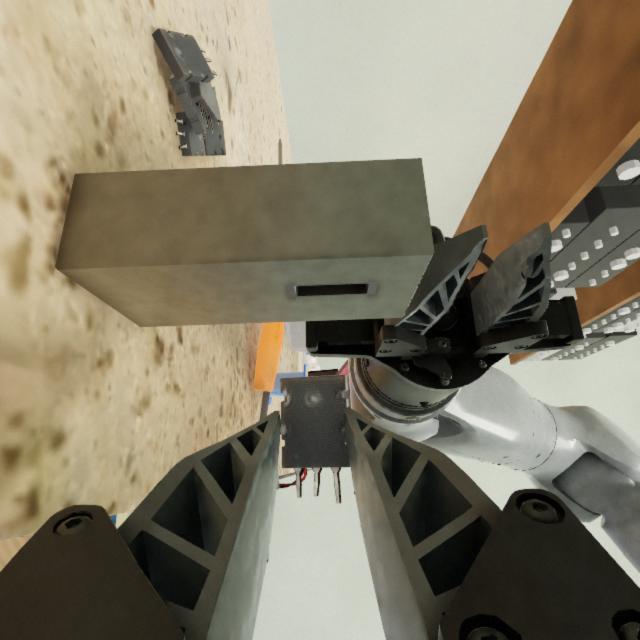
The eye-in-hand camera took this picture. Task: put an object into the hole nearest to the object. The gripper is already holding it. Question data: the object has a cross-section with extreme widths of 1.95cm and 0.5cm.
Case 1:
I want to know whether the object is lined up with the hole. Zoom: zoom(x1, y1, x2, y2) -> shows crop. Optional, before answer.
zoom(210, 230, 510, 530)
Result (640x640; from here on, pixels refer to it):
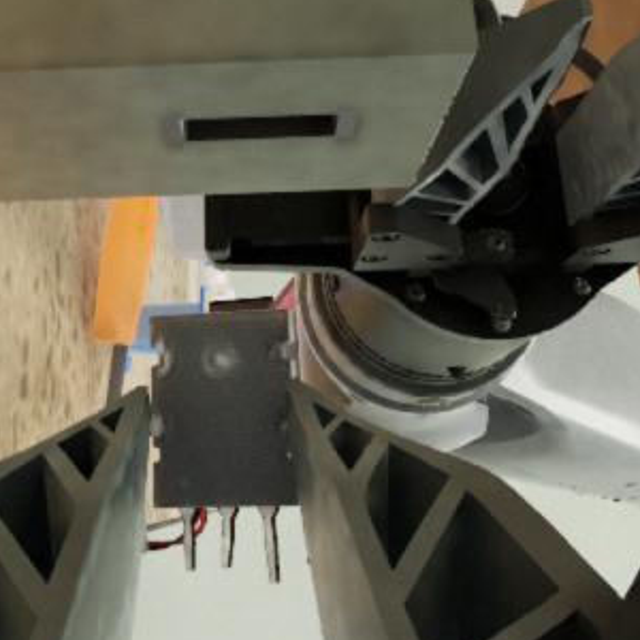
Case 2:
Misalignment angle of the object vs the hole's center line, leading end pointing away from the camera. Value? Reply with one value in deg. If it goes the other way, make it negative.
-8
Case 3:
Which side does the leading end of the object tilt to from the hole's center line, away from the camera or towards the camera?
towards
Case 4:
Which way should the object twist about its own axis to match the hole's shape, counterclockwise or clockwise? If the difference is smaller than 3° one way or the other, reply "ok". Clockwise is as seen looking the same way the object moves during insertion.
clockwise
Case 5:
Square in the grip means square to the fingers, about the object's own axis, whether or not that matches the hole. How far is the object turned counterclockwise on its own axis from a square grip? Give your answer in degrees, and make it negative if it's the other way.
12
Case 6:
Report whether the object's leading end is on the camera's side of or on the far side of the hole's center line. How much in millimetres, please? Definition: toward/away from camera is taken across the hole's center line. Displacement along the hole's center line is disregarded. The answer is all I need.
far side, 6.4 mm
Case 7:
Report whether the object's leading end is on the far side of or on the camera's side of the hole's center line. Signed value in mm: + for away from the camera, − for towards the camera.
6.4
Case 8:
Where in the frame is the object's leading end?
x=221, y=313
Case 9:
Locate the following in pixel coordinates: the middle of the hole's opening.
x=259, y=128
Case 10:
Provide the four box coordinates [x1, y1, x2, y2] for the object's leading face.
[149, 308, 292, 317]
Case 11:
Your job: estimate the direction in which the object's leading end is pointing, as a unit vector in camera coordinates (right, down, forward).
[-0.04, -0.98, 0.20]
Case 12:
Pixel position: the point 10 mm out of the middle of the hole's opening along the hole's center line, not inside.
x=261, y=194
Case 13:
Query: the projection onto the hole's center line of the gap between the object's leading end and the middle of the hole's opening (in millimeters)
25.2 mm
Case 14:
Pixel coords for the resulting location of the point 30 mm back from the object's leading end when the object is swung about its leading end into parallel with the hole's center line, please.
x=226, y=544
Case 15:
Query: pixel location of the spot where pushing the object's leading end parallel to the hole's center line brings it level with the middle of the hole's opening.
x=217, y=146
